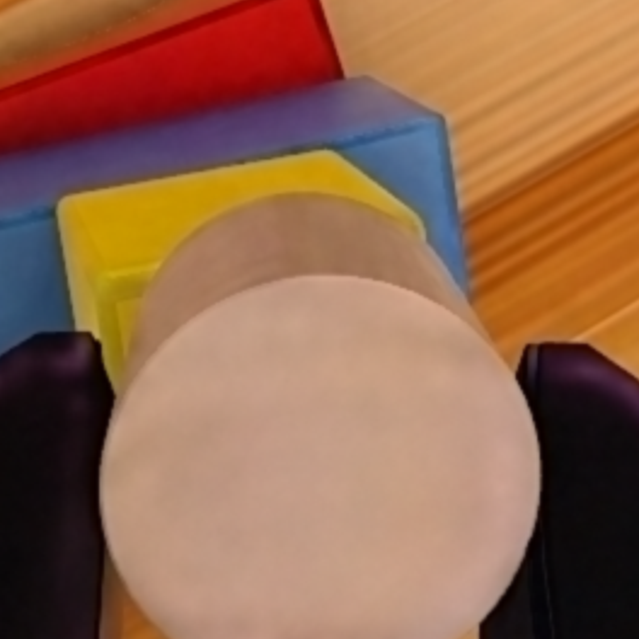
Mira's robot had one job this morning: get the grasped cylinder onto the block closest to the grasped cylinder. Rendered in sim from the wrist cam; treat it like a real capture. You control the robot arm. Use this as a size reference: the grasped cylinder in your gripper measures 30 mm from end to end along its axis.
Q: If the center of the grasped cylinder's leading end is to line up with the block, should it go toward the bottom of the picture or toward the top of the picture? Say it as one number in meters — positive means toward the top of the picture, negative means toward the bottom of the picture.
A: -0.007
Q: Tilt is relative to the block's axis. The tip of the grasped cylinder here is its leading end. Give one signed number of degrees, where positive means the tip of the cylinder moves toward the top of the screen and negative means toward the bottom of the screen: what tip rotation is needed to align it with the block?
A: 5
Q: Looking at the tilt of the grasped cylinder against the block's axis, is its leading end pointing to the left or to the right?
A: right
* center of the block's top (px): (285, 398)
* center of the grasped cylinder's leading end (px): (302, 357)
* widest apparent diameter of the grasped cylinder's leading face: 340 px
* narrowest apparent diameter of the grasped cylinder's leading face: 324 px
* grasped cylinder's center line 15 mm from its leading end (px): (311, 415)
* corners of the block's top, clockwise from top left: (92, 282), (428, 216), (454, 501), (141, 581)
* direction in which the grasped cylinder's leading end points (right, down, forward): [-0.11, -0.18, 0.98]
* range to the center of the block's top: 13.4 cm
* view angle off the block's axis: 27°
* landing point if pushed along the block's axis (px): (277, 325)
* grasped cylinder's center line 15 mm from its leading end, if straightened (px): (356, 426)
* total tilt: 14°
